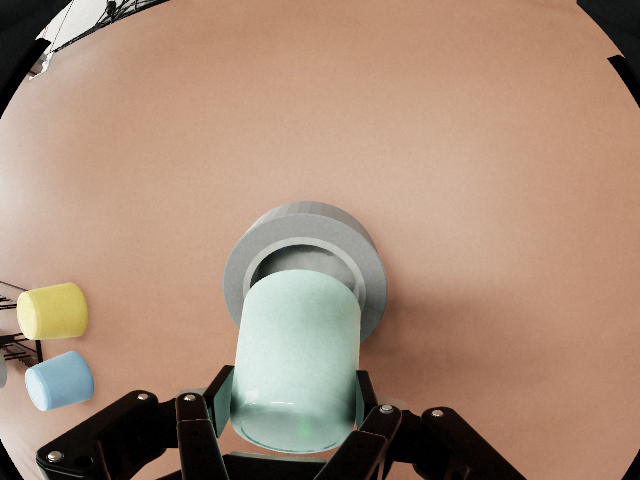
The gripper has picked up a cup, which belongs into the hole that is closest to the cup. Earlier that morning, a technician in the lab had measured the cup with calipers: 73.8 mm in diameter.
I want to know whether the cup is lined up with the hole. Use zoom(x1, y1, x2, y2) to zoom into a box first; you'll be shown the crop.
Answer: zoom(140, 150, 460, 470)
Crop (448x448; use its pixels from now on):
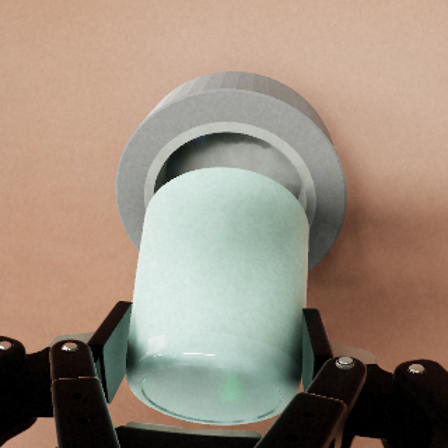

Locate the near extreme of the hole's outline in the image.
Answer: [240, 133]

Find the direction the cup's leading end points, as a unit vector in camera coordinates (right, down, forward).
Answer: [0.02, -0.51, 0.86]

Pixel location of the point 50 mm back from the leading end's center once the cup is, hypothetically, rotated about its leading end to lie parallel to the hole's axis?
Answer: [214, 304]

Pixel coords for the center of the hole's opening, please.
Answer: [228, 205]

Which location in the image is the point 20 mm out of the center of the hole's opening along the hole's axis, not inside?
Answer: [225, 226]

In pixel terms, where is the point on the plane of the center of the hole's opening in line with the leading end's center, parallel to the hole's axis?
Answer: [229, 212]

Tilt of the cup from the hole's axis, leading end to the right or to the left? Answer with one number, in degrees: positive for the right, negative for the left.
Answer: -2.6

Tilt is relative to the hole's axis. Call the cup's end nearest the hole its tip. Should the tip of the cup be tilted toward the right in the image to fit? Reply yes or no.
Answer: yes

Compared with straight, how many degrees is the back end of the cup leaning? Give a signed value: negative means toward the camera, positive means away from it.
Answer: +13.0°

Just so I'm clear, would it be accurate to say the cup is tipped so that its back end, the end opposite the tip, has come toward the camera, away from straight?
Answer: No

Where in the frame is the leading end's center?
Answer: [226, 233]

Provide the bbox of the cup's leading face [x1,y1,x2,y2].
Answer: [145, 167, 308, 284]

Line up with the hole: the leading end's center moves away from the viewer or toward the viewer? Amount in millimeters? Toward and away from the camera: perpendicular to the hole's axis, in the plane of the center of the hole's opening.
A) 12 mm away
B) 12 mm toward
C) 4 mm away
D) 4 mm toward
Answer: D

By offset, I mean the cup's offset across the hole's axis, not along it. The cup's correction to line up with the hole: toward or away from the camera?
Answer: Toward

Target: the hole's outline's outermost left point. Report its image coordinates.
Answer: [153, 191]

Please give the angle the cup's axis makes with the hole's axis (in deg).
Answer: 13.2°
